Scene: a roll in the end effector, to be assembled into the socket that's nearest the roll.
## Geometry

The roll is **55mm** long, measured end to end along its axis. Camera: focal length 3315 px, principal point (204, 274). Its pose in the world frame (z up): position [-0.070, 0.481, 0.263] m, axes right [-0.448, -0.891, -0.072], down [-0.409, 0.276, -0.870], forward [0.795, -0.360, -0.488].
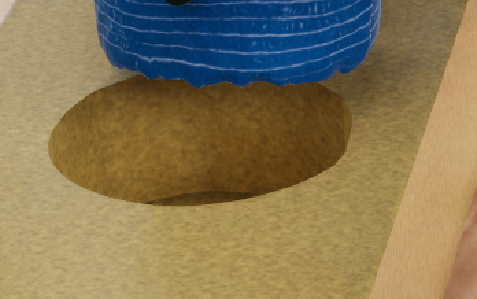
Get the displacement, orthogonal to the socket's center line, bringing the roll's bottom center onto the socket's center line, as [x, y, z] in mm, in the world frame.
[-14.4, 15.4, 0.0]
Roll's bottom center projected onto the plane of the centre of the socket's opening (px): (245, 77)
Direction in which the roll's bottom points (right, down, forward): [0.04, 0.91, 0.42]
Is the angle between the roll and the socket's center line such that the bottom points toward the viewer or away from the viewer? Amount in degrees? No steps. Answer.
Toward, 4°
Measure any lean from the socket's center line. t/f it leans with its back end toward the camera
false
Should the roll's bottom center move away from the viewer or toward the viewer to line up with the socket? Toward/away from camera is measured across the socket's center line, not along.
Toward
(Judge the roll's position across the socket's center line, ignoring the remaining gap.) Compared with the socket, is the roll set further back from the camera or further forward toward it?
Further back
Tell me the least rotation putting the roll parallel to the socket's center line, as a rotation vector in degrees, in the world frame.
[-3, -3, 0]
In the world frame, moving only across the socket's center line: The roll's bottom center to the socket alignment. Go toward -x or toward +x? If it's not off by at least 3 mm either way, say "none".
-x
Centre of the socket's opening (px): (202, 132)
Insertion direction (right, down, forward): [0.07, 0.87, 0.49]
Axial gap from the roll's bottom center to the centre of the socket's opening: 6.0 mm
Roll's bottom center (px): (242, 45)
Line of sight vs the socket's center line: 63°
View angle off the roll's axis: 69°
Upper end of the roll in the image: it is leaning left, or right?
right
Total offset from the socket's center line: 21.1 mm
